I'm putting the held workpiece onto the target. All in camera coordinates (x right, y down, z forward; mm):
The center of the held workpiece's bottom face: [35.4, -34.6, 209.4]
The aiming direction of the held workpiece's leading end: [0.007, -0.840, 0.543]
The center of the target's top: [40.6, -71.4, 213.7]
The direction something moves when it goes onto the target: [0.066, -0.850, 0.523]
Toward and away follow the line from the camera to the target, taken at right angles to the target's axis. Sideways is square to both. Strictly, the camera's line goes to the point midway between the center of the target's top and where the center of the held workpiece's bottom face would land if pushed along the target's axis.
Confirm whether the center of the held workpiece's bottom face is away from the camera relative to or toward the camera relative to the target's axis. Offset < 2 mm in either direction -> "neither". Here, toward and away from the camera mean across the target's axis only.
Away
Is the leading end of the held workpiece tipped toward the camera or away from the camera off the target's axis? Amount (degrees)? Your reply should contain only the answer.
Away, 1°
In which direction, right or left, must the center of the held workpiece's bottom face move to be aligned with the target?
Right
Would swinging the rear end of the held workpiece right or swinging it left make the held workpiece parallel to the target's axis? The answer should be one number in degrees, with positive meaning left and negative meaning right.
4
